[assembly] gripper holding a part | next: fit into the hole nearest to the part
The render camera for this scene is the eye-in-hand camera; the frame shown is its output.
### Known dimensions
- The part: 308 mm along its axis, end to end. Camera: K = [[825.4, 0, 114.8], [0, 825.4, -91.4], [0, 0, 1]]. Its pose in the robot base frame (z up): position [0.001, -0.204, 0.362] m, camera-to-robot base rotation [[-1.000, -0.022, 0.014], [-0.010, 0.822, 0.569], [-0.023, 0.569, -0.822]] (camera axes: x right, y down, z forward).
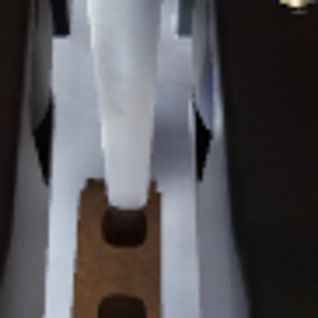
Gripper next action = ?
Tilt the part's rear end 9° away from the viewer, pivoting on its leading end. Shift the part 5.3 mm toward the viewer. Then slide it straight in.
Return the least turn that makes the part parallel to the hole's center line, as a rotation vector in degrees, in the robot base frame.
[9, 0, -1]
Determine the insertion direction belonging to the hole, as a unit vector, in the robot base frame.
[0.00, 0.98, -0.21]
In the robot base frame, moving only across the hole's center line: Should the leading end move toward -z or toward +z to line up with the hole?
+z
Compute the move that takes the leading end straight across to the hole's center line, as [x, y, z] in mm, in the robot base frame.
[0.7, 1.1, 5.2]
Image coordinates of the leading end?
(127, 192)
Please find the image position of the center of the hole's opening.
(124, 226)
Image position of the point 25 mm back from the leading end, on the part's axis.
(127, 165)
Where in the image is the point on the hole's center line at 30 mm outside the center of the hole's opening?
(126, 179)
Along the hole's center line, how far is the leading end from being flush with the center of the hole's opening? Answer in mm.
10.2 mm
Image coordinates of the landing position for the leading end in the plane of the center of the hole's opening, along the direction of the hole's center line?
(127, 208)
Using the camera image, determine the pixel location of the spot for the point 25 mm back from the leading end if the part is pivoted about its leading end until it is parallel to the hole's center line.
(129, 150)
